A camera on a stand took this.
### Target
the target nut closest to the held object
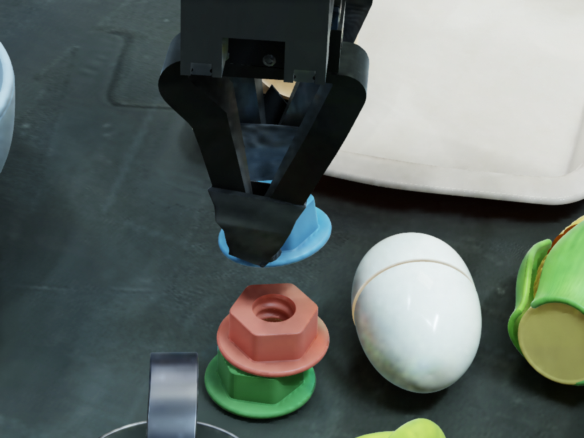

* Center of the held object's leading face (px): (275, 236)
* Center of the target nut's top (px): (273, 307)
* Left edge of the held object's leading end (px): (218, 243)
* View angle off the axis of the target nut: 50°
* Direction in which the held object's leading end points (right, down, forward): [0.13, 0.84, 0.53]
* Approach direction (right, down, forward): [-0.03, 0.80, 0.60]
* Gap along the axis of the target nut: 16.6 mm
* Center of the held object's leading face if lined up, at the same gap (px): (274, 264)
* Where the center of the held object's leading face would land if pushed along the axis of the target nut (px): (274, 279)
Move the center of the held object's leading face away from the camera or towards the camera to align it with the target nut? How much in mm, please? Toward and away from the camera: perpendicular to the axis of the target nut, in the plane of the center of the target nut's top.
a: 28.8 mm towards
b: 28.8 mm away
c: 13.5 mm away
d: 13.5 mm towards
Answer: d
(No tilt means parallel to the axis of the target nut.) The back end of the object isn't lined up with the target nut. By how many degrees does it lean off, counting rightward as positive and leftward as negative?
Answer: -9°
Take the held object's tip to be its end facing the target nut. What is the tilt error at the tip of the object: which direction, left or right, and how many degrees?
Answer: Right, 9°
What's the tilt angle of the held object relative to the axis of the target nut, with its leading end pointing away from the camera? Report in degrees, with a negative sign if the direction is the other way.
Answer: -5
